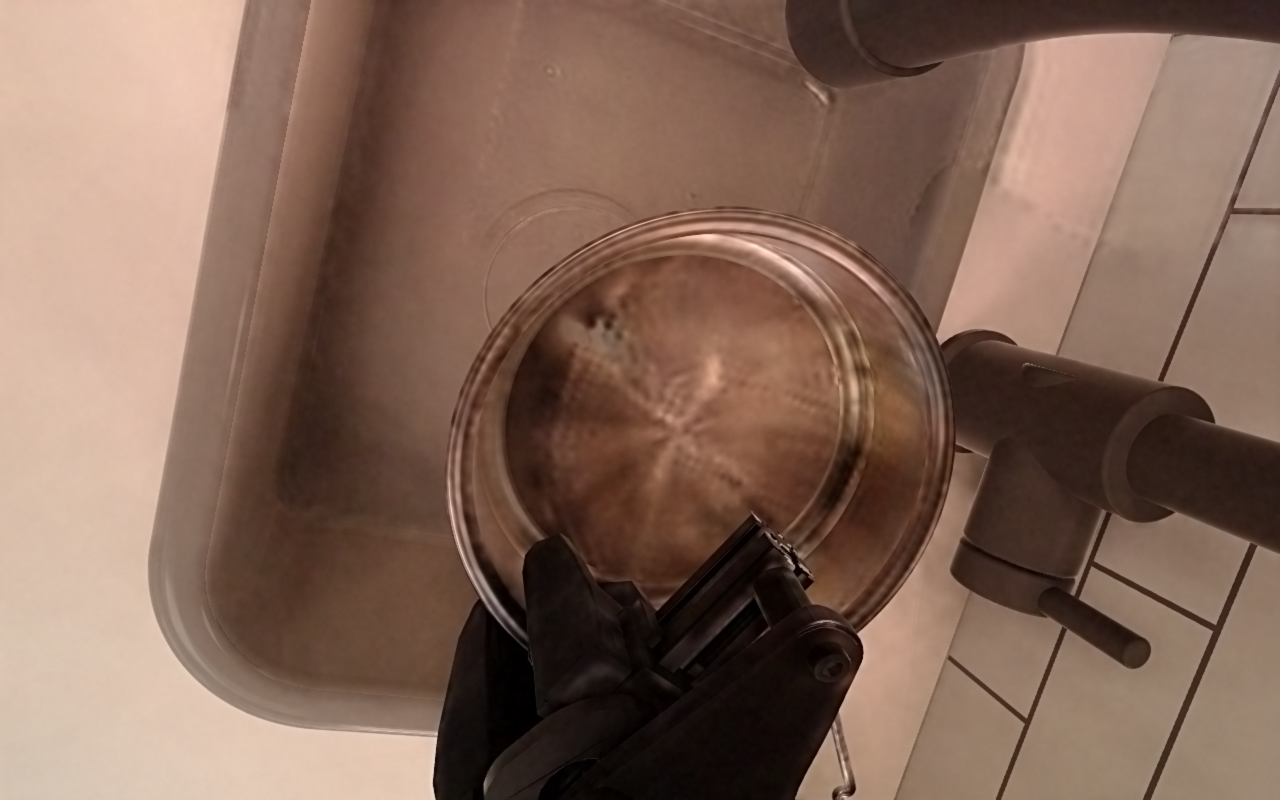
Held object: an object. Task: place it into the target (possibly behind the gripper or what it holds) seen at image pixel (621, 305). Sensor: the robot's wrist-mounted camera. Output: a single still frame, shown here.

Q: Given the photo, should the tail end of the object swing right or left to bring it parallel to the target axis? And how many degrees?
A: 5° right
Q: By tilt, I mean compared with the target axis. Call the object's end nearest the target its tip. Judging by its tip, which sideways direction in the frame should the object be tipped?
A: Left
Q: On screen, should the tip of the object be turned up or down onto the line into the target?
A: down
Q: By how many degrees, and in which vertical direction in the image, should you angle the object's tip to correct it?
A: 3° down
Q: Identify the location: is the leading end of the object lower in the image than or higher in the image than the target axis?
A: Lower
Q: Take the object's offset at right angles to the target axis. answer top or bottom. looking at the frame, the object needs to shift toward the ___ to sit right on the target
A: top
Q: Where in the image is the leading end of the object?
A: (676, 426)
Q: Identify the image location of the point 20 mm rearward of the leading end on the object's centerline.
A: (700, 458)
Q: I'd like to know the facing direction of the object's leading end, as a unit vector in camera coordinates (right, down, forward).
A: [-0.20, -0.29, 0.94]
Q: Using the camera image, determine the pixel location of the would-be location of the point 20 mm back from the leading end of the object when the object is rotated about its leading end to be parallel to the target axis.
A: (710, 453)
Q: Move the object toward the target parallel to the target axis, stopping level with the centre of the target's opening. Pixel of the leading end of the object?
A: (639, 395)
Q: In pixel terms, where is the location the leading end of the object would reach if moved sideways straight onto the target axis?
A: (657, 323)
